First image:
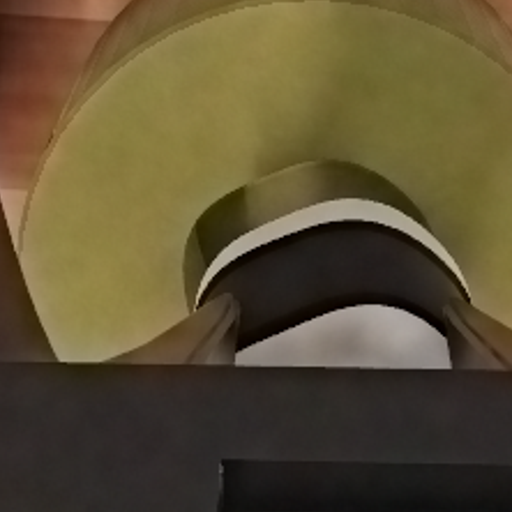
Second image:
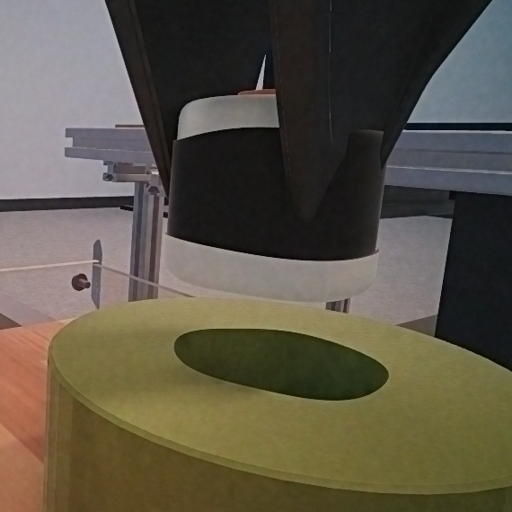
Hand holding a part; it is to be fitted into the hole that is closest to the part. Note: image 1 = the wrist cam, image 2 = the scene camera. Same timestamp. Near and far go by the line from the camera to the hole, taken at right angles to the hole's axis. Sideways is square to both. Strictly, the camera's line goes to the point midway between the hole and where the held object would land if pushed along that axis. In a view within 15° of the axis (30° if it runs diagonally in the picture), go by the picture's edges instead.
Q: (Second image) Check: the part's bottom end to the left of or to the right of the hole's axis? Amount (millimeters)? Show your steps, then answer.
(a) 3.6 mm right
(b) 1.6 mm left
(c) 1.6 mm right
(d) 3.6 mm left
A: Leading end at (262, 279), hole at (275, 356)
Gap along the axis ≈ 14.2 mm
Pushed straight in, it lands at (254, 355)
Its miss has a component of 21.2 px to the left
Scale that way ≈ 5.85 px/mm
Offset = 21.2 / 5.85 = 3.6 mm
Answer: d

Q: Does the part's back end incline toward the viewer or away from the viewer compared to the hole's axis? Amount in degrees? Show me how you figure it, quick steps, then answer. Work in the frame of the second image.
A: If it were straight, the part would be seen about 78° from end-on
It's seen about 78° from end-on
Its back end leans 78 - 78 = 0°
Answer: 0°

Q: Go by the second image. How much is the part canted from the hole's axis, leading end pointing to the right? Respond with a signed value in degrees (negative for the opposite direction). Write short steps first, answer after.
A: Leading end at (262, 279)
20 mm back along its center line: (273, 165)
If it were straight, that would be at (273, 165)
The difference has a component of 0.0 px to the right
At about 6.16 px/mm, that's 0.0 / 6.16 = 0.0 mm
Its back end leans asin(0.0 / 20) = 0° that way
Answer: 0
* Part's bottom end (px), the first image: (332, 319)
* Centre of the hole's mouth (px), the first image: (311, 281)
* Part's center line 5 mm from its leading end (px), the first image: (333, 341)
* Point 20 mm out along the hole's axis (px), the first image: (313, 366)
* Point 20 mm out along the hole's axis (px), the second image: (287, 248)
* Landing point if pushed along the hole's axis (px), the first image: (329, 262)
